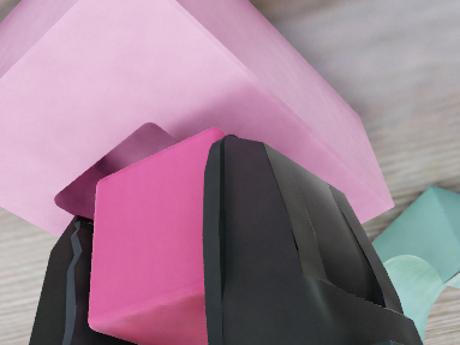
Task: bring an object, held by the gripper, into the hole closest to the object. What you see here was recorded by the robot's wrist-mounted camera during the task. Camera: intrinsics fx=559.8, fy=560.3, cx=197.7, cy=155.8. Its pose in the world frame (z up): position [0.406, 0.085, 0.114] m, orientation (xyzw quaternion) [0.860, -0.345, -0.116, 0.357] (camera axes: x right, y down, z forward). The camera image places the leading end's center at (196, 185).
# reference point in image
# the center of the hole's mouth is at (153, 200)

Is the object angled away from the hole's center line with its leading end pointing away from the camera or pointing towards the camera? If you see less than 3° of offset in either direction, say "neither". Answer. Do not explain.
Towards
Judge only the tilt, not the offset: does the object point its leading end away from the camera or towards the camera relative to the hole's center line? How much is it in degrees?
Towards, 12°
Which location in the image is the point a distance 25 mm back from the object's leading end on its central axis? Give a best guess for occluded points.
(204, 306)
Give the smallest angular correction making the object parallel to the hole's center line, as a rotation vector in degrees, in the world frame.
[-9, 8, 0]
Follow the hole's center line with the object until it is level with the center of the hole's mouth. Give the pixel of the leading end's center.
(196, 170)
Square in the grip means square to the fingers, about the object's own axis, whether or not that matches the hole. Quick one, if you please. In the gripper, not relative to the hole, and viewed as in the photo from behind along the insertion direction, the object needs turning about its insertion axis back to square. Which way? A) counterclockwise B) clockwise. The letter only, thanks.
A
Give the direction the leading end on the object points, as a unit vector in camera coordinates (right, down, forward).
[-0.05, -0.83, 0.56]
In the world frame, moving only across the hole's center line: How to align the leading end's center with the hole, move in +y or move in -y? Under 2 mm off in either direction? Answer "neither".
neither
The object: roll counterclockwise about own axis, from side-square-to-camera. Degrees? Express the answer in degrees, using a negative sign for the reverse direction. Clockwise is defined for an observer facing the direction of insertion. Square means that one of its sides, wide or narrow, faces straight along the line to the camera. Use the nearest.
33
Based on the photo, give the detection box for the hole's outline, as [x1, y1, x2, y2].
[46, 119, 258, 262]
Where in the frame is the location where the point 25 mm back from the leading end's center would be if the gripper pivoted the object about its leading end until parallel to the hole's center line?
(203, 293)
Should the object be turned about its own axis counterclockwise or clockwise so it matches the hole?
Counterclockwise
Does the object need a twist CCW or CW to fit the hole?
It needs a 7° twist CCW.
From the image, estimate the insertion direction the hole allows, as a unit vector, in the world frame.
[0.00, 0.00, -1.00]
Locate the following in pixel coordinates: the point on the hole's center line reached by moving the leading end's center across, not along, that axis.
(153, 215)
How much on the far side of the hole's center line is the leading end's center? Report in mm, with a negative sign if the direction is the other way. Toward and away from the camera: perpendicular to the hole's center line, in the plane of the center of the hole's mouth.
-9.0
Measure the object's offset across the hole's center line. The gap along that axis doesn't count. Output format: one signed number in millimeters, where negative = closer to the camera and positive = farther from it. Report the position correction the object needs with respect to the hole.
9.0
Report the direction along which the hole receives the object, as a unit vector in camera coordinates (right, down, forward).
[-0.05, -0.69, 0.72]
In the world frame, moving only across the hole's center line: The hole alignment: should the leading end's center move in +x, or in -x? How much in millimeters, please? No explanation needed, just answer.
-x, 12.8 mm
